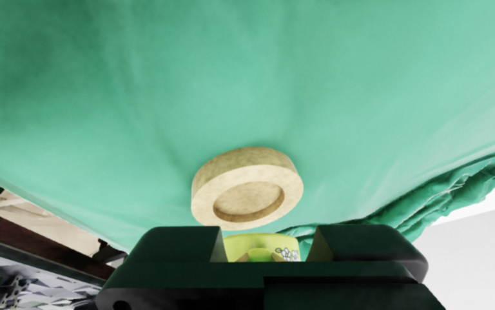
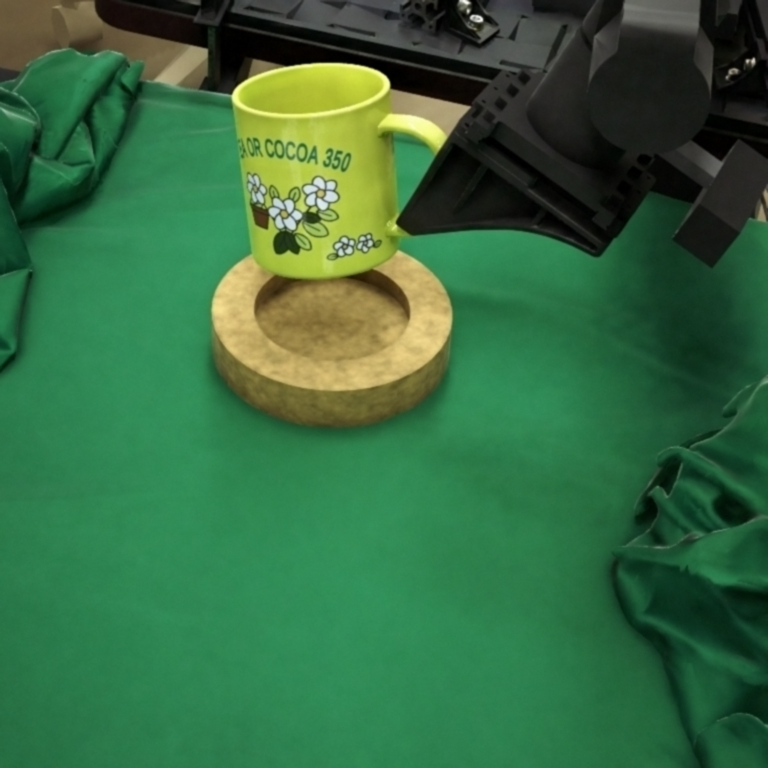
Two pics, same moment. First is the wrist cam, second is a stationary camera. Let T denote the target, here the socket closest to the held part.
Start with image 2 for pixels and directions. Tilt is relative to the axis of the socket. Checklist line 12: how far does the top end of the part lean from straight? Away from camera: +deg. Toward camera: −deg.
15°
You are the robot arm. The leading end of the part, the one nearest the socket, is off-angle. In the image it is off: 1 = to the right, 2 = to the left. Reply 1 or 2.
1
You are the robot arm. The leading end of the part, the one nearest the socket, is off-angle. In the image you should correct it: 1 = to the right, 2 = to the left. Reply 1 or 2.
2
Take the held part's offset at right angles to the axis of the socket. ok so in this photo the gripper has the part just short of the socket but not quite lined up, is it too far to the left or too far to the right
too far to the left
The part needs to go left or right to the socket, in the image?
Right
